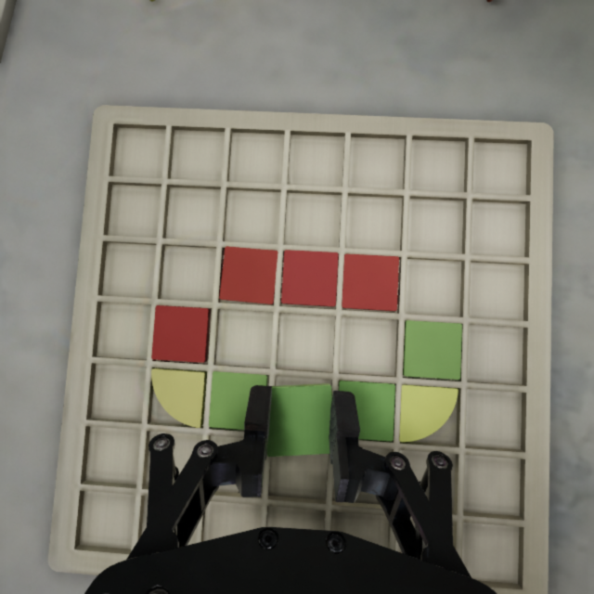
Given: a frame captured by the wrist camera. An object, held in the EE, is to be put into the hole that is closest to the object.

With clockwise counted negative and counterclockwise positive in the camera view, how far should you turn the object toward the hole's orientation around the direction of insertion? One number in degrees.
-6°
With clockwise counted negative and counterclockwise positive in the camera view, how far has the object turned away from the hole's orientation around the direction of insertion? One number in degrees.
+6°
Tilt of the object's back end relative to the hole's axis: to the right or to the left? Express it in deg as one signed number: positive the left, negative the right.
-4
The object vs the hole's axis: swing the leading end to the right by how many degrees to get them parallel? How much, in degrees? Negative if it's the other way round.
4
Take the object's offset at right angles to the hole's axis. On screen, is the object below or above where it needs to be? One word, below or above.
above
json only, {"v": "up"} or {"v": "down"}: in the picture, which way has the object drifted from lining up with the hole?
{"v": "up"}
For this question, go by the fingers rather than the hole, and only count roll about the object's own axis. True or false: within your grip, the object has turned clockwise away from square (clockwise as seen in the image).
False
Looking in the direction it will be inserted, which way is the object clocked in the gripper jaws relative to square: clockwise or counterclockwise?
Counterclockwise
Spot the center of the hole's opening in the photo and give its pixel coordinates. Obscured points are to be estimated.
(302, 406)
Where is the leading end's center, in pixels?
(299, 418)
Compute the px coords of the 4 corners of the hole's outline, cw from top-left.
(275, 375), (332, 379), (329, 438), (271, 433)
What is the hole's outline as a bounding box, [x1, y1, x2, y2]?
[271, 375, 332, 438]
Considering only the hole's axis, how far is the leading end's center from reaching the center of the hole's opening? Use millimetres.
Unclear when looking along the axis: about 10 to 29 mm. A look from the side would help.
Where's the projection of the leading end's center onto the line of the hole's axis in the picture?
(300, 422)
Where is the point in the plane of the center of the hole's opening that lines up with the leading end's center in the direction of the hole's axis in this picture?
(300, 403)
